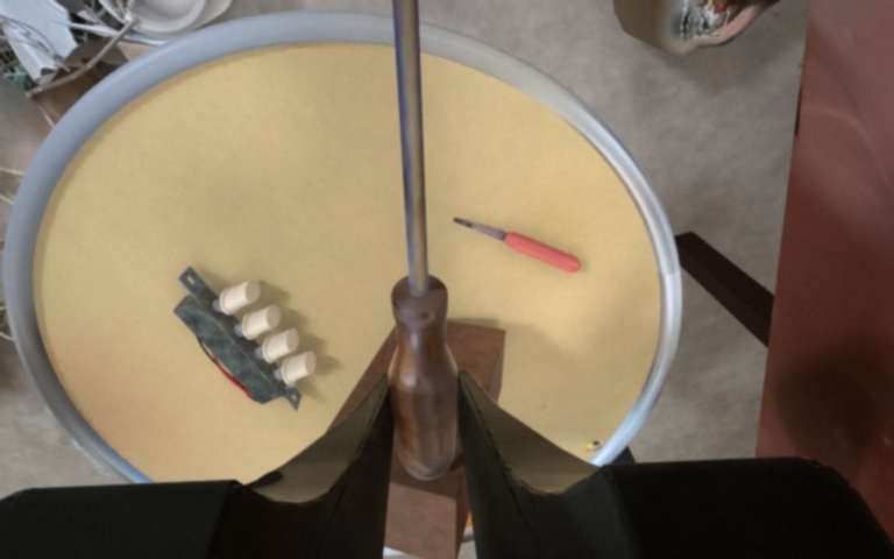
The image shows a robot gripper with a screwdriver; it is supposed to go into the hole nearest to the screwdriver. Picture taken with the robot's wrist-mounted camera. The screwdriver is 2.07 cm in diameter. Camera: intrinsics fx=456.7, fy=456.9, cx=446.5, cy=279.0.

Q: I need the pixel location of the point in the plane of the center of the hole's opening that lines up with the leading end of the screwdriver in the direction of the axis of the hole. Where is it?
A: [427, 466]

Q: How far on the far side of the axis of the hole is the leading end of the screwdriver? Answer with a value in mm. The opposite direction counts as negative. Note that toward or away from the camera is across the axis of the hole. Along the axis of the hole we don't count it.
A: -12.7

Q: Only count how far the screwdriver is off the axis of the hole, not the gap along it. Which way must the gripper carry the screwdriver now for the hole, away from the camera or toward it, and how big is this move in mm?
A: Away from the camera, 12.7 mm.

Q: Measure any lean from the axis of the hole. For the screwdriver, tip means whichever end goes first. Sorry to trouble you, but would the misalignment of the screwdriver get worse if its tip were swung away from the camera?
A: Yes

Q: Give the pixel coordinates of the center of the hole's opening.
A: [432, 439]

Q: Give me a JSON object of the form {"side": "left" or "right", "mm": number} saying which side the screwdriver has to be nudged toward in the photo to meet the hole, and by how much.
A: {"side": "right", "mm": 2.1}

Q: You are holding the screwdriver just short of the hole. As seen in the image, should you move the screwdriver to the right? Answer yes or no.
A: Yes

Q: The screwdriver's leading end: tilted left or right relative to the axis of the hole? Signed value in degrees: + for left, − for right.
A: 0

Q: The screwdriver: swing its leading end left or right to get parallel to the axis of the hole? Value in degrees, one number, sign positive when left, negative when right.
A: 0

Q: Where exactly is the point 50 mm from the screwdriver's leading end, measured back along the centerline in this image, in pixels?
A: [423, 375]

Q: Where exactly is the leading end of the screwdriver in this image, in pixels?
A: [427, 457]

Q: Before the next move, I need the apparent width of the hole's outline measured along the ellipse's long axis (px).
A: 54 px

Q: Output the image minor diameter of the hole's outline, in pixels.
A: 43 px

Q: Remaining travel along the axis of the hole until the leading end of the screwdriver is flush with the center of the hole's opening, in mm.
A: 4.9 mm

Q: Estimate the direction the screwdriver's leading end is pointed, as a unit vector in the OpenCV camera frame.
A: [-0.01, 0.75, 0.66]
